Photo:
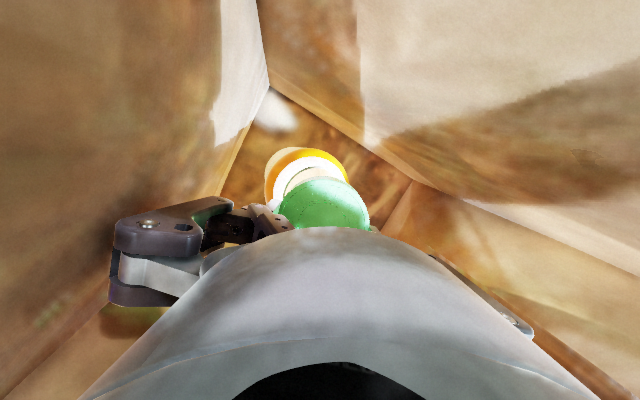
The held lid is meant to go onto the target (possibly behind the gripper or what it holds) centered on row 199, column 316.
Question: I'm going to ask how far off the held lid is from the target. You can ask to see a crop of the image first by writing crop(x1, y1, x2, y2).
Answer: crop(240, 130, 390, 280)
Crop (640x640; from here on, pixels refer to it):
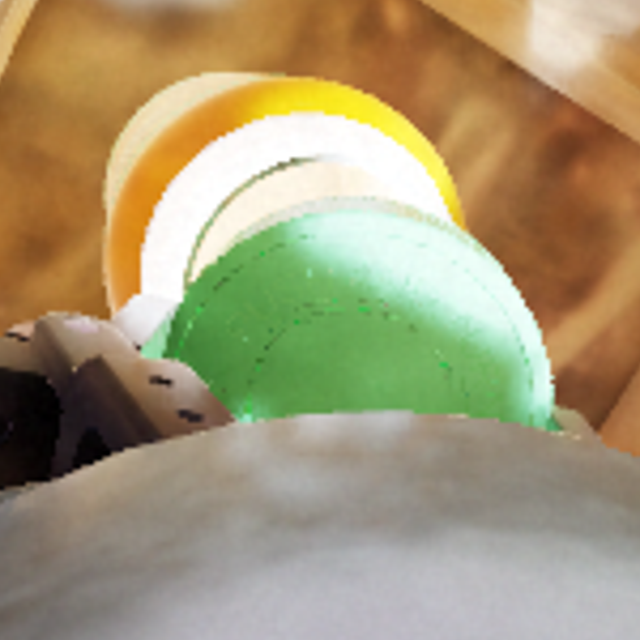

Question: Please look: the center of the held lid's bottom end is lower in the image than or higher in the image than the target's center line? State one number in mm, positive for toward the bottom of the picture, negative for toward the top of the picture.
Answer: 11

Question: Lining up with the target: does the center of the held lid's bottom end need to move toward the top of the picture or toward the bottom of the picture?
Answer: Up

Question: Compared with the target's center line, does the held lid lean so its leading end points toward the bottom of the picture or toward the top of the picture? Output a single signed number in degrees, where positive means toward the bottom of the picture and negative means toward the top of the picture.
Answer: -1

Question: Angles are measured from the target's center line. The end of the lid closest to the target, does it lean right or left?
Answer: It leans right.

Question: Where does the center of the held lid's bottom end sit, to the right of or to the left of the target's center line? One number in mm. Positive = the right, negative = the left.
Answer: 0

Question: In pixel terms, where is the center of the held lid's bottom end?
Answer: [351, 377]

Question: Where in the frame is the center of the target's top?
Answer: [326, 298]

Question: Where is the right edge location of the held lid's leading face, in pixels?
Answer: [534, 378]

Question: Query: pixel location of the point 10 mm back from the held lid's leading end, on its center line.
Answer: [351, 394]

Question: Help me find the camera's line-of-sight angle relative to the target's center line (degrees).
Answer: 18°

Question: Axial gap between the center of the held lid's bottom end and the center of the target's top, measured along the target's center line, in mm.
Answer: Unclear at this size: about 18 to 39 mm. A closer look would help.

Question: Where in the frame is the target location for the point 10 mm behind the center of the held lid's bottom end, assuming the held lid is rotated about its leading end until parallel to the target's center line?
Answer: [364, 393]

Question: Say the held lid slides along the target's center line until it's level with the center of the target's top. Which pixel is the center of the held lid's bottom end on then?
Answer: [327, 346]
